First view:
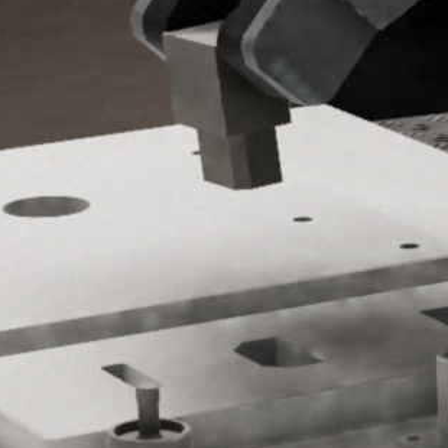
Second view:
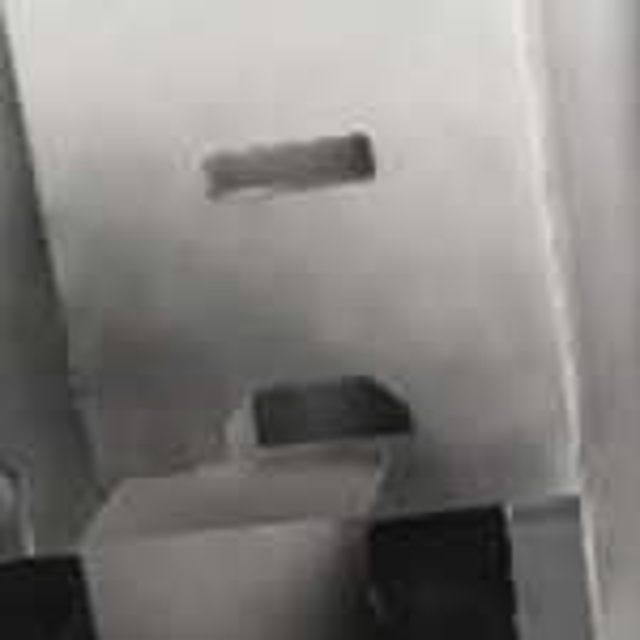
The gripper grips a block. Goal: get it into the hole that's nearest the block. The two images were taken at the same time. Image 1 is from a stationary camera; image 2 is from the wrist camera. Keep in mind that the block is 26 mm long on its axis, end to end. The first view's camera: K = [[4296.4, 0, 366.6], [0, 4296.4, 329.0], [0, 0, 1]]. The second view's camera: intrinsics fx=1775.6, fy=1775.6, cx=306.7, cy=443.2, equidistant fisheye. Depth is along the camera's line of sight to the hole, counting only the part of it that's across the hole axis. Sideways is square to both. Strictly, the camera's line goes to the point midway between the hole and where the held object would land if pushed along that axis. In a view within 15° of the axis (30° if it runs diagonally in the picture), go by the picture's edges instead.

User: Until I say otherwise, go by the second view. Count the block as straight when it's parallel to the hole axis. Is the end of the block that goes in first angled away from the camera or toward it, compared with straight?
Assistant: away
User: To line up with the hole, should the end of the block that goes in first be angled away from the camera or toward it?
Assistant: toward
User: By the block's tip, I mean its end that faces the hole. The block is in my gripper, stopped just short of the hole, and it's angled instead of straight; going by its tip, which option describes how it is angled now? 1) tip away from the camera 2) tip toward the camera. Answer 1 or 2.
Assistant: 1
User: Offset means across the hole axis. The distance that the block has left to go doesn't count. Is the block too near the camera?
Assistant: Yes
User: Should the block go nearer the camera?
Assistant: No
